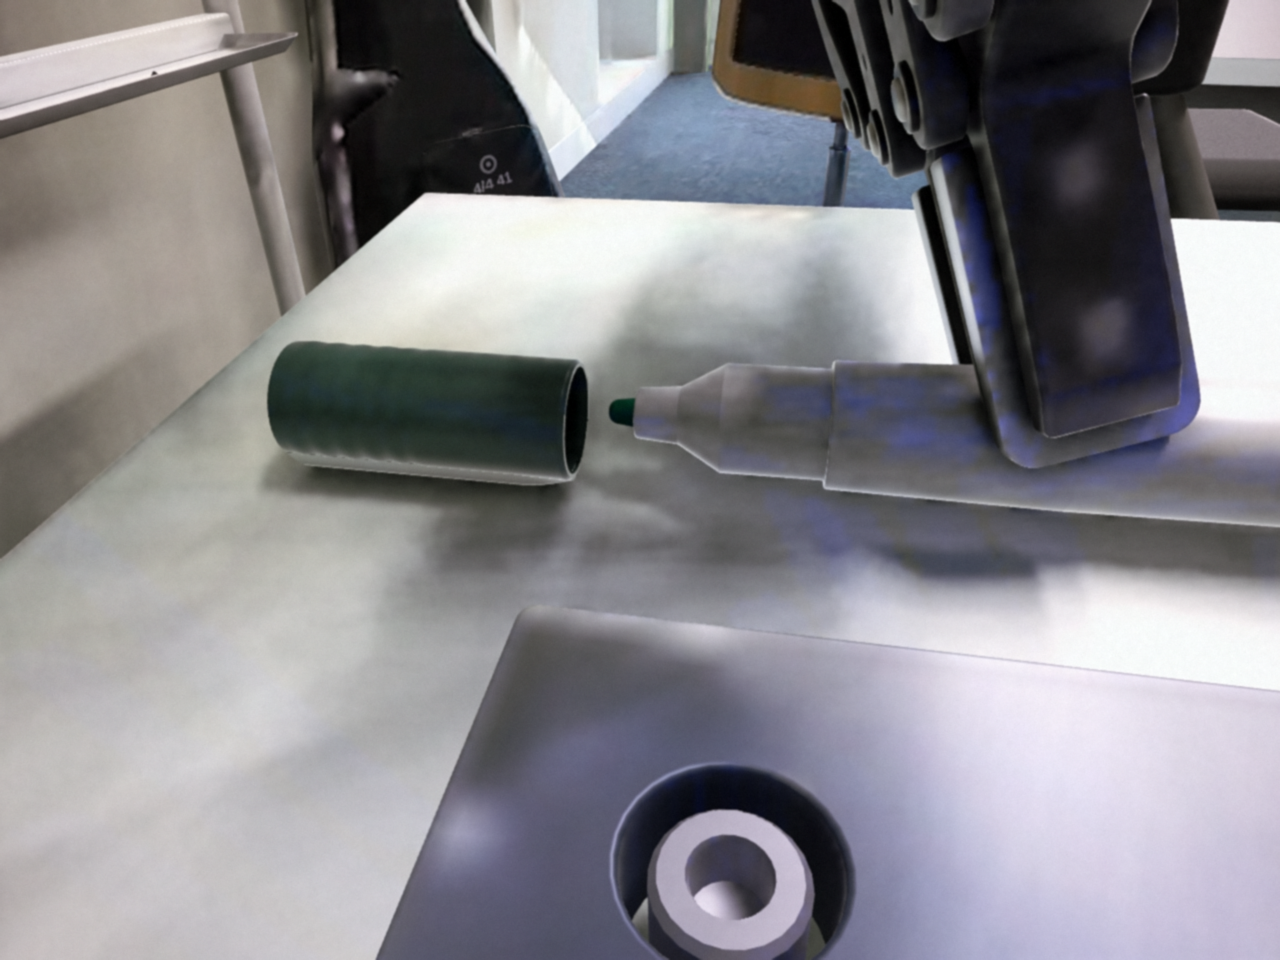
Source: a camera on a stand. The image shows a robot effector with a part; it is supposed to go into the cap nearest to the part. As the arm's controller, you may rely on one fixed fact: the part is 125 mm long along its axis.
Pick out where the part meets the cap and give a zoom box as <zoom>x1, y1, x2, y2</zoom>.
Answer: <zoom>500, 270, 810, 580</zoom>
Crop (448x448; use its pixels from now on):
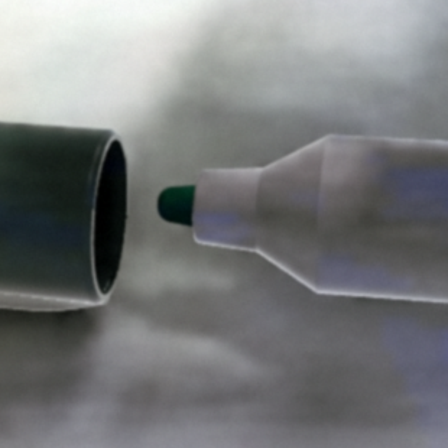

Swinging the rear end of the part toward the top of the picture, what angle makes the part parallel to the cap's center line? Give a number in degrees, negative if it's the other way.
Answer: -1
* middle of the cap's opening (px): [111, 217]
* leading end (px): [157, 203]
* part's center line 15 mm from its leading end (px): [312, 213]
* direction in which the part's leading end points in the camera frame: [-0.98, -0.08, 0.16]
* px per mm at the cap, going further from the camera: 2.1
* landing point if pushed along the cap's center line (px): [111, 199]
